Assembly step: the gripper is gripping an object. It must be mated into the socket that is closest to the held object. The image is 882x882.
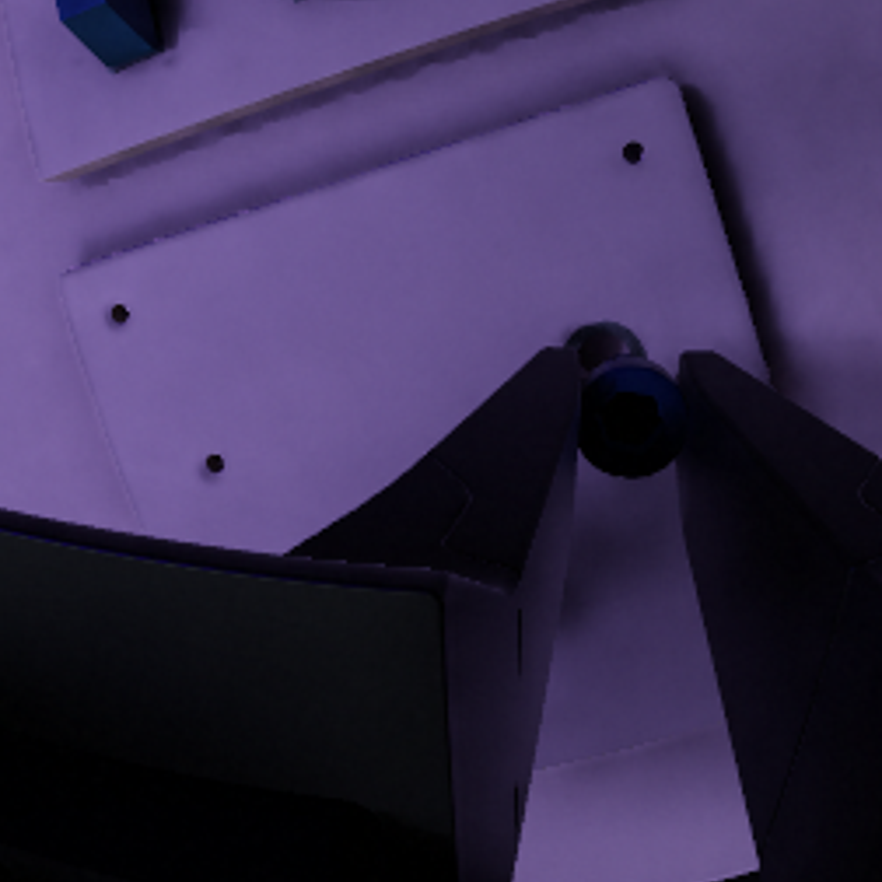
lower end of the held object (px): x=624, y=382
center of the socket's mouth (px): x=603, y=361
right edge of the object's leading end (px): x=654, y=382
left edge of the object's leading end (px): x=594, y=382
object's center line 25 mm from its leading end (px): x=630, y=417
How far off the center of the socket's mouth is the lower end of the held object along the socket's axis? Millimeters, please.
Can't tell exactly from nearly end-on: probably 14 to 29 mm. A look from the side would settle it.
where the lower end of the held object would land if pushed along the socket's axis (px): x=619, y=357
